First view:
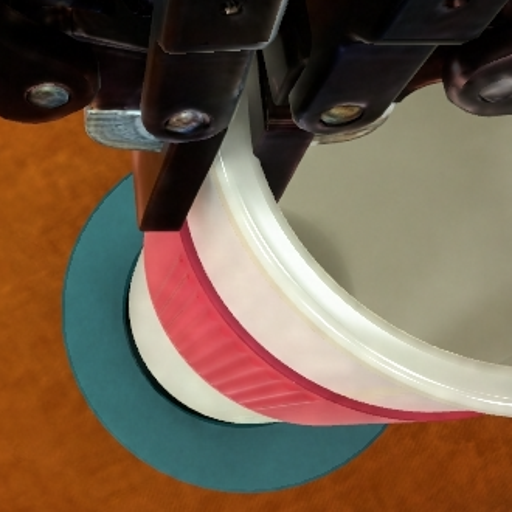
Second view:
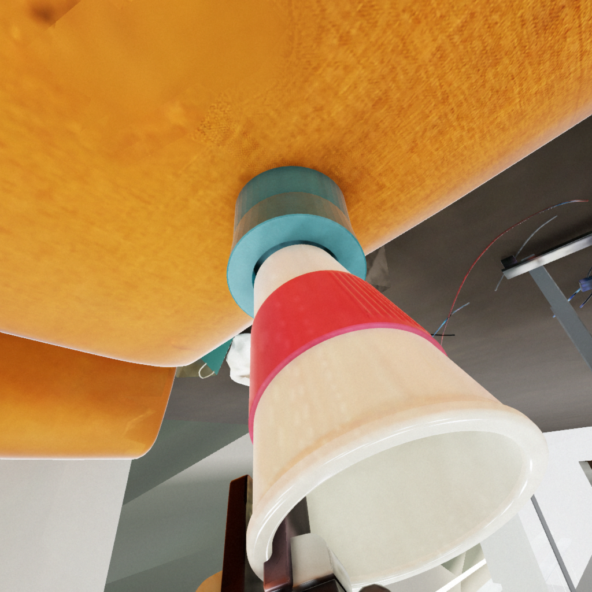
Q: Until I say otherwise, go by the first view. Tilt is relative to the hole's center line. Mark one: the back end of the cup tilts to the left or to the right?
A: right
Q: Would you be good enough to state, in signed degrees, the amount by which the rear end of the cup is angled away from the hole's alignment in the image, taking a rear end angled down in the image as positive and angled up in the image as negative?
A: -8°
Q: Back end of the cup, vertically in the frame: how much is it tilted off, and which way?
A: 8°, up
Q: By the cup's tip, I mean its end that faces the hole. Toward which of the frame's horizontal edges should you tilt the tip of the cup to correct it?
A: Toward the top edge
